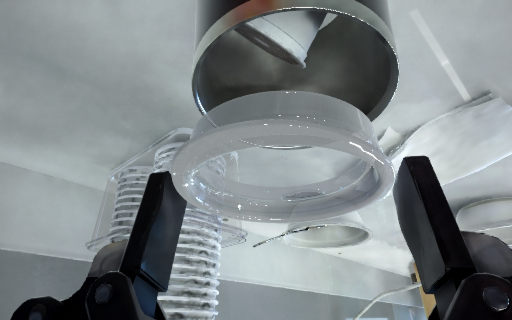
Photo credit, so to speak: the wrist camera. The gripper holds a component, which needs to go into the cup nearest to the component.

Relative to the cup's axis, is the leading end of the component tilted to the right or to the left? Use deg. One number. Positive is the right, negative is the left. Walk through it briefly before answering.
Leading end at [281, 151]
20 mm back along its center line: [283, 198]
If it were straight, that would be at [283, 198]
The difference has a component of 0.1 px to the left
At about 2.74 px/mm, that's 0.1 / 2.74 = 0.0 mm
Its rear end leans asin(0.0 / 20) = 0° that way
Final answer: 0

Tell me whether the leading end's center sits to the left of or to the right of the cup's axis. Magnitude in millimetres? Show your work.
Leading end at [281, 151], cup at [292, 98]
Gap along the axis ≈ 17.7 mm
Pushed straight in, it lands at [280, 115]
Its miss has a component of 11.9 px to the left
Scale that way ≈ 2.45 px/mm
Offset = 11.9 / 2.45 = 4.9 mm
Final answer: 4.9 mm left

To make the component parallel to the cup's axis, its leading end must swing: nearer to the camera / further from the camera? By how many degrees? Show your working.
If it were straight, the component would be seen about 59° from end-on
It's seen about 59° from end-on
Its rear end leans 59 - 59 = 0°
Final answer: 0 degrees

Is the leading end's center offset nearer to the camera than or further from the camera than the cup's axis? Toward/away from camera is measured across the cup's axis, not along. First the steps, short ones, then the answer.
Leading end at [281, 151], cup at [292, 98]
Gap along the axis ≈ 17.7 mm
Pushed straight in, it lands at [280, 115]
Its miss has a component of 16.5 px further from the camera
Scale that way ≈ 1.55 px/mm
Offset = 16.5 / 1.55 = 10.6 mm
Final answer: further

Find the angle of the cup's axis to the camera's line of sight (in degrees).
50

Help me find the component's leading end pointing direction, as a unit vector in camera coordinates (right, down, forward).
[0.02, -0.88, 0.48]

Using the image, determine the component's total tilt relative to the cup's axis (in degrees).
0
